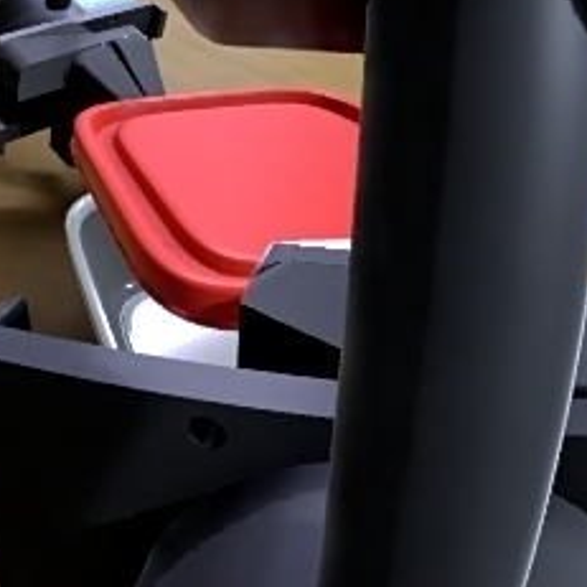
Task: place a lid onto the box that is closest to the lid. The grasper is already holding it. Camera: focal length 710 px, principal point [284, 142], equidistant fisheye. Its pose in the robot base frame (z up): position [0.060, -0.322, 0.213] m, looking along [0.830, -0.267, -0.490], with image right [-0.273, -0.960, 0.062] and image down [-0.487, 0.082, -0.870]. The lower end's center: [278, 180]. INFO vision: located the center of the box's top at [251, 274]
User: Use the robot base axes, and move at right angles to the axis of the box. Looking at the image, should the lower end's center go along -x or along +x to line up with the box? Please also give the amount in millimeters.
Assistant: +x, 1.4 mm
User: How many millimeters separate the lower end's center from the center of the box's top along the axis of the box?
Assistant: 40.2 mm
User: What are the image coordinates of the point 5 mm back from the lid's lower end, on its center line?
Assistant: [278, 166]
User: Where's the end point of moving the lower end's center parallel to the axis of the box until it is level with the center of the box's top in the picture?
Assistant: [271, 274]
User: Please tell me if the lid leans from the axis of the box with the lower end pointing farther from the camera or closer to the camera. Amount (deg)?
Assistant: Closer, 10 deg
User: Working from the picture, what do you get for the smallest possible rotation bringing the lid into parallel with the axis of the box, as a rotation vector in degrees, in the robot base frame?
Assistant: [-2, -10, 0]
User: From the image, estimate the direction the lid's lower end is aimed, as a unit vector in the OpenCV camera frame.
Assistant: [-0.05, 0.94, 0.33]
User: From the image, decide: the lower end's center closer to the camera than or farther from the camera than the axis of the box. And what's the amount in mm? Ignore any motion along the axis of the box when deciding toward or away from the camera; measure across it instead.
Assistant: Farther, 0.6 mm
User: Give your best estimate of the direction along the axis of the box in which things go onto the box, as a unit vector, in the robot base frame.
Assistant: [0.00, 0.00, -1.00]
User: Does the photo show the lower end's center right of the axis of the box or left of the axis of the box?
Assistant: Right
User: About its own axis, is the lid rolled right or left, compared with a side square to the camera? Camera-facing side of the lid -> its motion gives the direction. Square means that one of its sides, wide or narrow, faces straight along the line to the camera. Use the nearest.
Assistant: Right
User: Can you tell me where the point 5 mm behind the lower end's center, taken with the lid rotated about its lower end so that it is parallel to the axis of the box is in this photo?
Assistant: [279, 167]
